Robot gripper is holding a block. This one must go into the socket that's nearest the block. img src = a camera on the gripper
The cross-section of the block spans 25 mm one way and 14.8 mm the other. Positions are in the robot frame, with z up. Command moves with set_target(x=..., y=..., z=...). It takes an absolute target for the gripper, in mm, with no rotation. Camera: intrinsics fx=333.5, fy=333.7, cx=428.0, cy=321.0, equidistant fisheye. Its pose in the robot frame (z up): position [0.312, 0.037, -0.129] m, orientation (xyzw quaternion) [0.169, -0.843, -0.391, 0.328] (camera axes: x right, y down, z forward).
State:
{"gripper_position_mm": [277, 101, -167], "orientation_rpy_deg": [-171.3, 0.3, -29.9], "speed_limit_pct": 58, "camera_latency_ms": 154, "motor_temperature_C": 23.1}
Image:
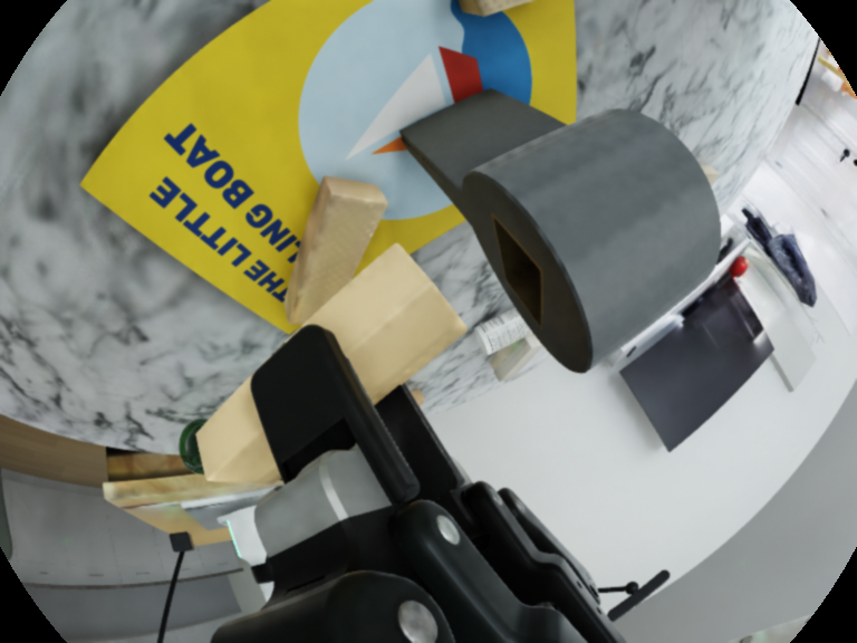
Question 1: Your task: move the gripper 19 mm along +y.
set_target(x=277, y=120, z=-167)
